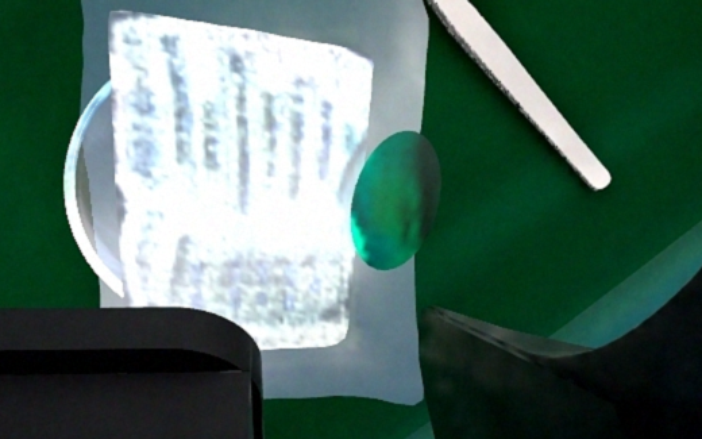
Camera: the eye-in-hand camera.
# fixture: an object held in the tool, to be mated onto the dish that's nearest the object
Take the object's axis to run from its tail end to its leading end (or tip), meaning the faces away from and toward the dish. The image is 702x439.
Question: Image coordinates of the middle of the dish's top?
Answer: x=209, y=178
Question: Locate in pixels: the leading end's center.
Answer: x=260, y=139
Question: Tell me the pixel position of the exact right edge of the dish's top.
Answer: x=356, y=178
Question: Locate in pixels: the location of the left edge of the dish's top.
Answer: x=61, y=177
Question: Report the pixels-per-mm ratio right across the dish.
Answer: 4.0
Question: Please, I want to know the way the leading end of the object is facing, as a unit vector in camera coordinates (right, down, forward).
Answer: [-0.04, -0.02, 1.00]
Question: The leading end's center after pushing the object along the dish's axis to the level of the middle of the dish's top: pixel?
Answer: x=265, y=173
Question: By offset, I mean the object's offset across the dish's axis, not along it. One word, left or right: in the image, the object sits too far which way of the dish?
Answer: right
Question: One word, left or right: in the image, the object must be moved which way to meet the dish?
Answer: left
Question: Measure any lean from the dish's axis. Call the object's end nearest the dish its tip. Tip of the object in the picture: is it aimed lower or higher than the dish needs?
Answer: higher
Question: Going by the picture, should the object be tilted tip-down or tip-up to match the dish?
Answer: tip-down
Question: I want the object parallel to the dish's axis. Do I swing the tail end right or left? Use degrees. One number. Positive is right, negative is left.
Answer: -1.3
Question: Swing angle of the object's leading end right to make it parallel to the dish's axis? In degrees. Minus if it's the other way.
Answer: 1.3
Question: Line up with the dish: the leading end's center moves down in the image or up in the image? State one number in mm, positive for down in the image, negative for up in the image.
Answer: 1.3
